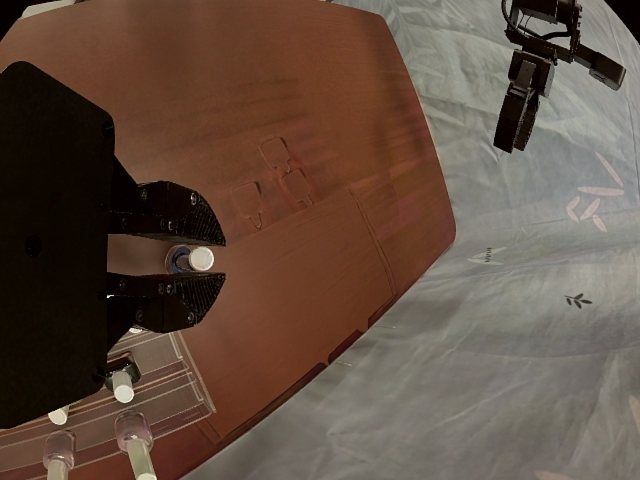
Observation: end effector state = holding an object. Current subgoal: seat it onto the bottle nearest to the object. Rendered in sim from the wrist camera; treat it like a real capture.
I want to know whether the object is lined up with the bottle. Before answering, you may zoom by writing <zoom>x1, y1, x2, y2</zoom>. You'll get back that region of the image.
<zoom>170, 220, 270, 320</zoom>
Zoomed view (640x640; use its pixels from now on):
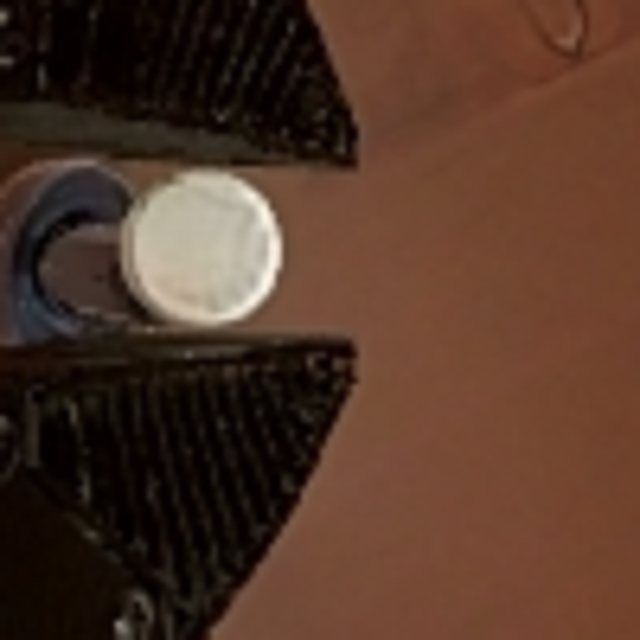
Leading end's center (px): [192, 249]
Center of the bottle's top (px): [155, 277]
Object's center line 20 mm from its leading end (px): [197, 249]
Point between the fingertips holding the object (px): [249, 250]
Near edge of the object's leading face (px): [119, 243]
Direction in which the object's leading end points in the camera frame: [-0.42, 0.06, 0.91]
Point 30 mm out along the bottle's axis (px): [223, 285]
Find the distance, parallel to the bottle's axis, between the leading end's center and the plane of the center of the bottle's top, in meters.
Hard to tell at this size: roughly 0.0080 to 0.0340 m. A closer look would help.
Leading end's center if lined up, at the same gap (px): [210, 283]
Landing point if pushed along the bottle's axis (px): [138, 246]
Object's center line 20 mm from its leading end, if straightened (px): [244, 252]
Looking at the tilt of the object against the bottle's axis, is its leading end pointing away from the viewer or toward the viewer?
Away
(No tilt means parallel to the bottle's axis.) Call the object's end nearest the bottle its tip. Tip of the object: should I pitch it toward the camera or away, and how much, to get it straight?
Toward, 15°
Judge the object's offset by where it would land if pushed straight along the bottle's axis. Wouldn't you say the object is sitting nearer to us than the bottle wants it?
Yes
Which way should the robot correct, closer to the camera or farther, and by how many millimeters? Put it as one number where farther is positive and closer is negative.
+2.6 mm
